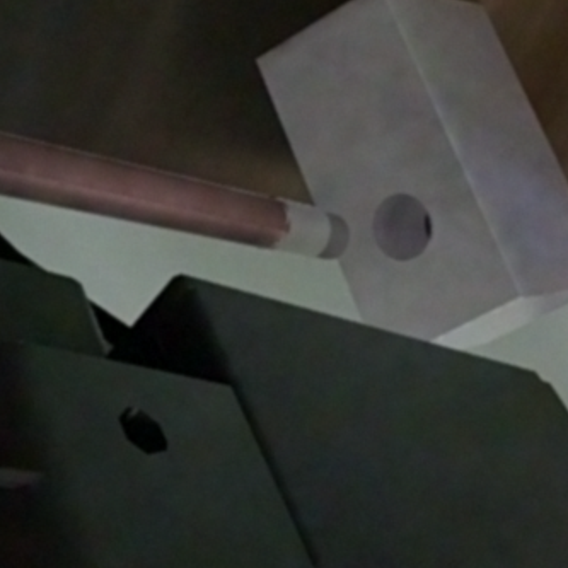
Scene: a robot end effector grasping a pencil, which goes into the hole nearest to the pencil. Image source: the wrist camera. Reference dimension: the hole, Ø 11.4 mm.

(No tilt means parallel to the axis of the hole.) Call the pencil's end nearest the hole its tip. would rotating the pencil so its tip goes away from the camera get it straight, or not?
yes

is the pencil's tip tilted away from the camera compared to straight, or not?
no

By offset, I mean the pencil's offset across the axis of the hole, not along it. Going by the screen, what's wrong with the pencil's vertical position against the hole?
It's low

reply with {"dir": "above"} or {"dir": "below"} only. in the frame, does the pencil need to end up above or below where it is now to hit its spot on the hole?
{"dir": "above"}

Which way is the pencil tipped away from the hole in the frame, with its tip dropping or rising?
dropping

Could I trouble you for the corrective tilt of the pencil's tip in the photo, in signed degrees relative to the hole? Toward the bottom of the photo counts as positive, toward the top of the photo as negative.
-10°

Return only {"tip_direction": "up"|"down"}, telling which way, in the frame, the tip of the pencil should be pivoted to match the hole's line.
{"tip_direction": "up"}

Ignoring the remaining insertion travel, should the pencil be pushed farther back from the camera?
Yes.
